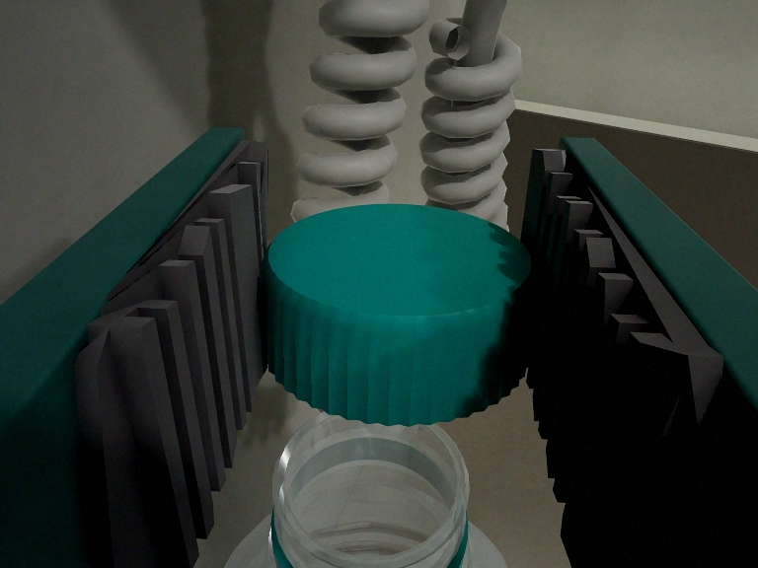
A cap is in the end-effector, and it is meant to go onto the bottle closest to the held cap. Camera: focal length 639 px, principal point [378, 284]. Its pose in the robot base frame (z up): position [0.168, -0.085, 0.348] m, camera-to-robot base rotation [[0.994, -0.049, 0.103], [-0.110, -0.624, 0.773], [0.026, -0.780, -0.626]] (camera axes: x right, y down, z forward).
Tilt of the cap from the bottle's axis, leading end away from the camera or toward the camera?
Toward
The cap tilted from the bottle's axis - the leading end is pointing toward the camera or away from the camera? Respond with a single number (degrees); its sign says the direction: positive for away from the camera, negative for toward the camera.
-11
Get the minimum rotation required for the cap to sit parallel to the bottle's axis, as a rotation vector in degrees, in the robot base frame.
[11, -1, 0]
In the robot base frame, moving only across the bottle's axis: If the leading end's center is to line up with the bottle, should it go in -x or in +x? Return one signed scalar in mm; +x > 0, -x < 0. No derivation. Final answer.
-2.8
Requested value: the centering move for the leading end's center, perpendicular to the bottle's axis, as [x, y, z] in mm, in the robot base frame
[-2.8, -2.3, 0.0]
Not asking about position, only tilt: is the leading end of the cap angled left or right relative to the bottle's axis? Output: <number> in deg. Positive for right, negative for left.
+1
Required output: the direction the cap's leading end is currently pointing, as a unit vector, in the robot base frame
[-0.02, -0.19, -0.98]
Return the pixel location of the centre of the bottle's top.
[371, 473]
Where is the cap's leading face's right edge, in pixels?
[527, 344]
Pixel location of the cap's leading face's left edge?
[264, 334]
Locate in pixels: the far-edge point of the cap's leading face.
[397, 279]
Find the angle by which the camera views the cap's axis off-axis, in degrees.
57
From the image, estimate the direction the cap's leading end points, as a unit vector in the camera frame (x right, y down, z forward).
[-0.02, 0.88, 0.47]
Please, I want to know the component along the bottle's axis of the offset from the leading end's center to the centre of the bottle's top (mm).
23.7
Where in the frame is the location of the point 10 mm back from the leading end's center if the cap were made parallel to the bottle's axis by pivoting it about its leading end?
[399, 274]
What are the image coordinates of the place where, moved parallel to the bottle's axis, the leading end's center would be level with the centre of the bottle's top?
[388, 458]
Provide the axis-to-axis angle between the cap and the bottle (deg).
11
